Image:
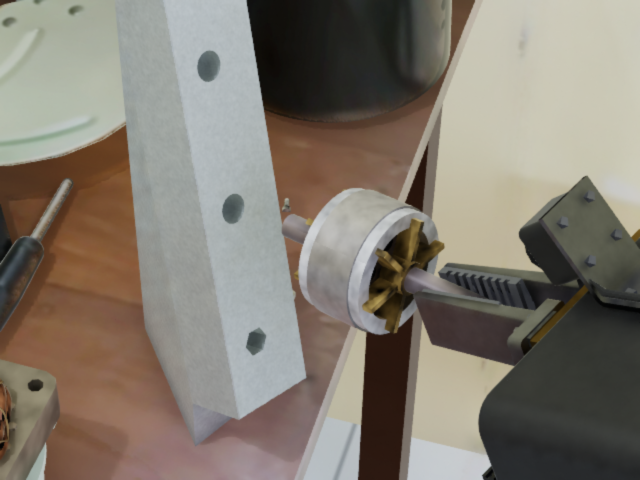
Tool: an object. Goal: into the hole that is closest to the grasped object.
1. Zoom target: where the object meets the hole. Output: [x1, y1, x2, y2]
[200, 140, 370, 310]
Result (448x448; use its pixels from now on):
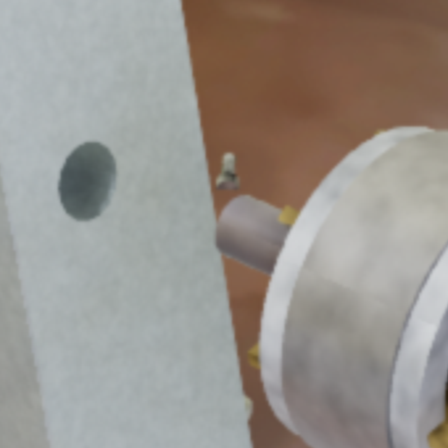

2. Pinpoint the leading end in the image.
(236, 225)

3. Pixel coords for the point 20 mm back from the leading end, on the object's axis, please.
(334, 268)

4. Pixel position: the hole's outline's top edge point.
(97, 141)

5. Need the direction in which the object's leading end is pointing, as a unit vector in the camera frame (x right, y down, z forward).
[-0.76, -0.33, 0.56]

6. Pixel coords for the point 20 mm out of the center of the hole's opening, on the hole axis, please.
(175, 201)

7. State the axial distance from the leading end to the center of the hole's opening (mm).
35.5

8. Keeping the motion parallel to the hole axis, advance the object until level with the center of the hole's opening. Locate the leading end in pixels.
(78, 188)

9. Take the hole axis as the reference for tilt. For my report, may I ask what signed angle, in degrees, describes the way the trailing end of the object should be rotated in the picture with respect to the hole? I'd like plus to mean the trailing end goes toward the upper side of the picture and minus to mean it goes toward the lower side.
+8.6°

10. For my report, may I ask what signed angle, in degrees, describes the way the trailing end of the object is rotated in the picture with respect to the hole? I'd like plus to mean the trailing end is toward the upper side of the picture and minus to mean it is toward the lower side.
-8.6°

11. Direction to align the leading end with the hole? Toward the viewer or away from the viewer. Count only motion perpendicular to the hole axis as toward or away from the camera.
Away

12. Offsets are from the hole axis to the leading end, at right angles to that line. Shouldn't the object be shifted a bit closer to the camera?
No

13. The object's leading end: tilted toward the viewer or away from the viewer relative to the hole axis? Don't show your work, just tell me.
Toward

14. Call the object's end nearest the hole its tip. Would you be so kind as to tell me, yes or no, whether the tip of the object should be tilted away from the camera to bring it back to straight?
Yes

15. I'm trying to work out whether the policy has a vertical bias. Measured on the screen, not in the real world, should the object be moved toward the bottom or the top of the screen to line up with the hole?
Top

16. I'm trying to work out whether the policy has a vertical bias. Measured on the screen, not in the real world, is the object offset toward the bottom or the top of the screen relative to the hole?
Bottom
